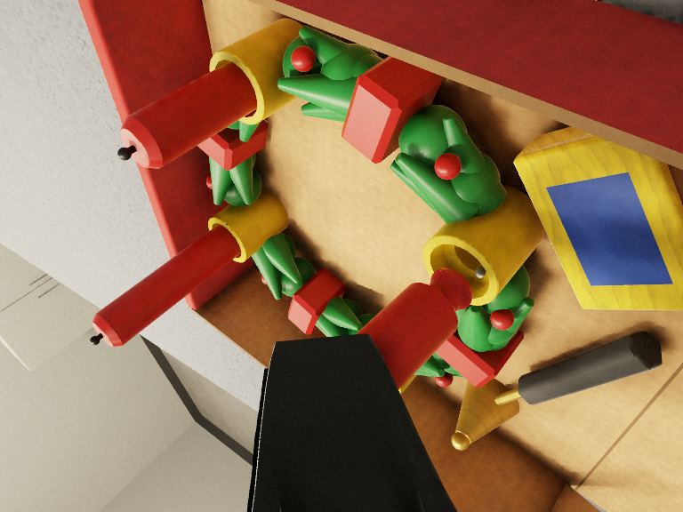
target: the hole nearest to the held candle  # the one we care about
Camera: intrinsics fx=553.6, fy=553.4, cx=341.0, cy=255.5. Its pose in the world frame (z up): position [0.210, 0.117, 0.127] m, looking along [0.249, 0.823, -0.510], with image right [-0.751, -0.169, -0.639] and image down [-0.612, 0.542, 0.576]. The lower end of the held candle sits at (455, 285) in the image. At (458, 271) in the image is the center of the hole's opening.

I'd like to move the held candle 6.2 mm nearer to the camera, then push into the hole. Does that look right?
No. That move goes the wrong way. Swing the held candle's tail end 3.3 degrees to the right, pivoting on its leading end. Shift the held candle 6.2 mm further from the camera. Then slide it straight in.
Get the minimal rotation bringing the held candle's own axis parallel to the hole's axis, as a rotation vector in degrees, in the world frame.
[1, -3, 0]
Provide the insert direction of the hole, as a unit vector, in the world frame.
[0.00, 0.00, -1.00]
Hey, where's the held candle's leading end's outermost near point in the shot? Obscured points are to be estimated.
(464, 274)
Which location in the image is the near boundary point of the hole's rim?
(473, 255)
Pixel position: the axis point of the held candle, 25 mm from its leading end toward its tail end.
(392, 346)
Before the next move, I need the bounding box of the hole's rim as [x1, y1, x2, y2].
[430, 244, 488, 298]
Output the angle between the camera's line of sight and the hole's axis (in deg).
52.1 degrees
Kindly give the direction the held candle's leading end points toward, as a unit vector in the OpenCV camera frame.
[0.69, -0.55, 0.47]
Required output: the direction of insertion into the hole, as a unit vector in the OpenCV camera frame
[0.64, -0.58, 0.51]
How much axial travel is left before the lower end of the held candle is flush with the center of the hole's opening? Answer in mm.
8.9 mm
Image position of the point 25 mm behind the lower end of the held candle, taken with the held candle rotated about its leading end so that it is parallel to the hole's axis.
(398, 349)
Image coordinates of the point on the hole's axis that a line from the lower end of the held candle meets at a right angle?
(440, 291)
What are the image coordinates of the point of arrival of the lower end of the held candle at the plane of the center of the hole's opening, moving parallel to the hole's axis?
(472, 265)
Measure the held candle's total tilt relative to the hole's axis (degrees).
3.8 degrees
